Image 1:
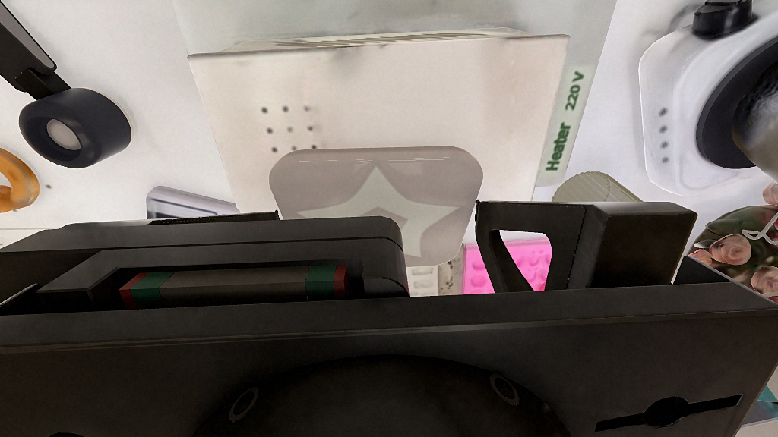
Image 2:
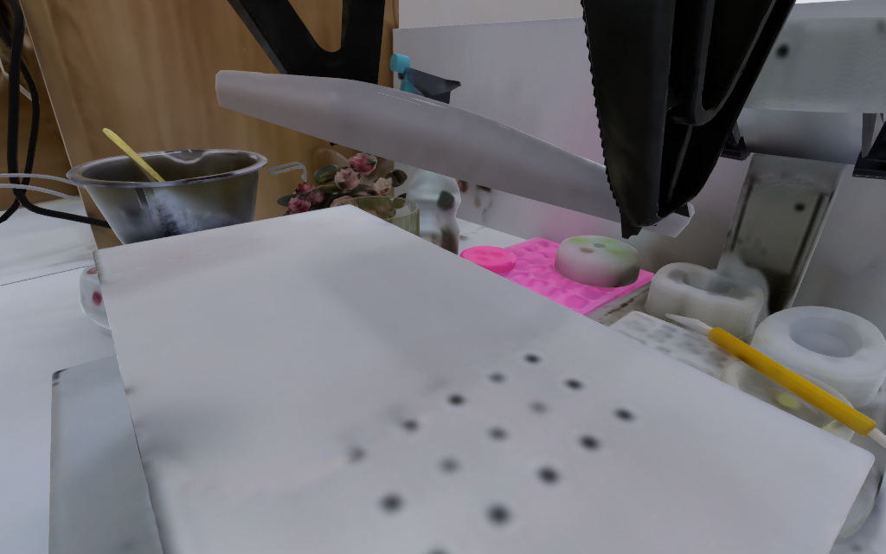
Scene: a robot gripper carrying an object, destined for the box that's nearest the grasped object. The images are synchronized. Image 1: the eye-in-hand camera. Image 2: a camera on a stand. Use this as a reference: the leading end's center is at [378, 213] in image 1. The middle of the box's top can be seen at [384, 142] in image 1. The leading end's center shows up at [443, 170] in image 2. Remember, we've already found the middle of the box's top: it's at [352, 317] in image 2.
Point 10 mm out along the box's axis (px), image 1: [385, 150]
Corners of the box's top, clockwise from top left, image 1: [182, 54], [573, 34], [531, 206], [243, 222]
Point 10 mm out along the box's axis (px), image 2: [349, 274]
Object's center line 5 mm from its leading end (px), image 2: [450, 145]
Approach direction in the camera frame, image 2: [-0.02, 0.90, 0.43]
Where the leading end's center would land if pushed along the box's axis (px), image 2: [441, 298]
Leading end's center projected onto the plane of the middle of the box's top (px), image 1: [377, 181]
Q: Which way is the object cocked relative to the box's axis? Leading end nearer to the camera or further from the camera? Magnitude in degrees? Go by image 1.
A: 18.3° nearer
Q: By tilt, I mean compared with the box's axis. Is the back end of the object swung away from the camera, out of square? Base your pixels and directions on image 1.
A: Yes
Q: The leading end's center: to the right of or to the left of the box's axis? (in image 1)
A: Left
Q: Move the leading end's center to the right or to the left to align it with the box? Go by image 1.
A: Right
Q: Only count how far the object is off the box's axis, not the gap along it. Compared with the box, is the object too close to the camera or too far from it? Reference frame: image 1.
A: Too far
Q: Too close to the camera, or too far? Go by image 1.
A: Too far.
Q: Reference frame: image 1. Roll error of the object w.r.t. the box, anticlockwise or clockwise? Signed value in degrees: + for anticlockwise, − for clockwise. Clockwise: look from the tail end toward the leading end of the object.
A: -1.7
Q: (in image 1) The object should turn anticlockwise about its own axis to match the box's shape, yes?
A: Yes
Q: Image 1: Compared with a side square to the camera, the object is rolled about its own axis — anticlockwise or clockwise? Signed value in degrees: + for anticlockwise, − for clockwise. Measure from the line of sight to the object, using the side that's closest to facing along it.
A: 0.6
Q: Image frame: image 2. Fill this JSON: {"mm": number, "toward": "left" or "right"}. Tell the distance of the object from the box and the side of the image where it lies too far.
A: {"mm": 19.6, "toward": "right"}
